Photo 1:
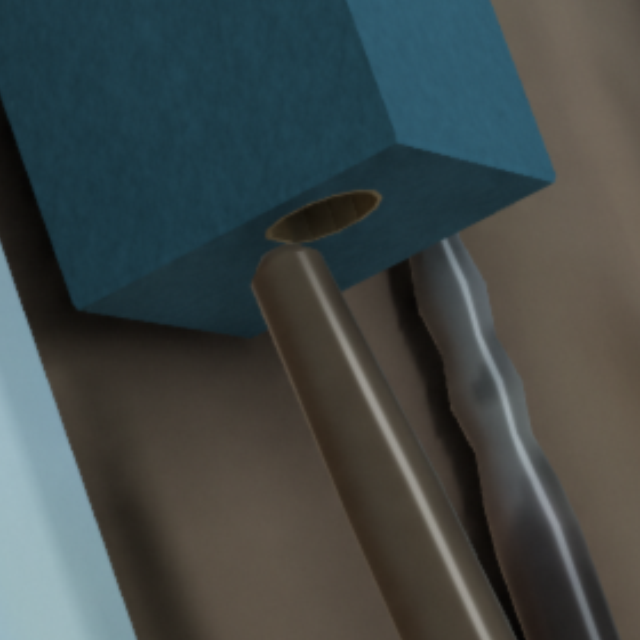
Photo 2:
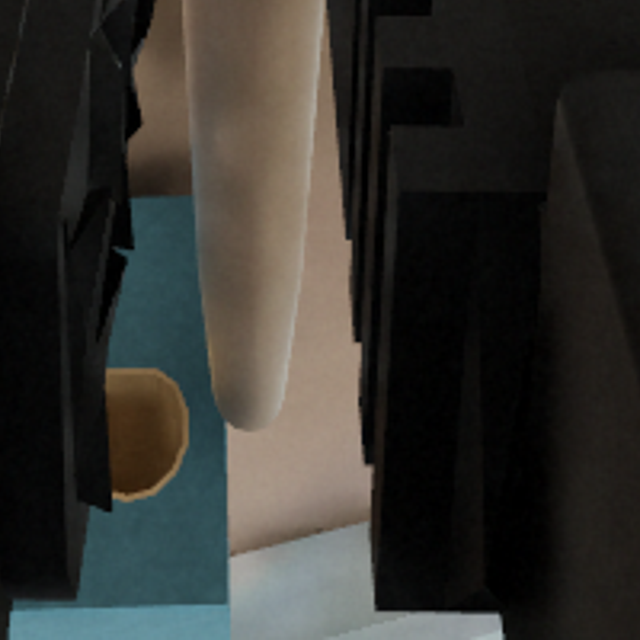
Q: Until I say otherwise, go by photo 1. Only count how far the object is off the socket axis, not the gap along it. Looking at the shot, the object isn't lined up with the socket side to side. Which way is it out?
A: Left
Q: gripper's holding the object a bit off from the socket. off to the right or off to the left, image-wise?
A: to the left
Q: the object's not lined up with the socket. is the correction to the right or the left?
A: to the right
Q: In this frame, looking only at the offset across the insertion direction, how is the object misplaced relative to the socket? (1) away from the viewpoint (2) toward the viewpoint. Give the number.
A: 2
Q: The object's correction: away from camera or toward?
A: Away from the camera.
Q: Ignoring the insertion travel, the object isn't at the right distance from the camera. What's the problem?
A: It's too close to the camera.
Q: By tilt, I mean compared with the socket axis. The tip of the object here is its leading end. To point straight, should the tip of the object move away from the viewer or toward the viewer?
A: toward
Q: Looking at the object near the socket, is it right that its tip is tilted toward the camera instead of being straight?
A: No
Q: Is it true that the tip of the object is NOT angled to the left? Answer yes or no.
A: no
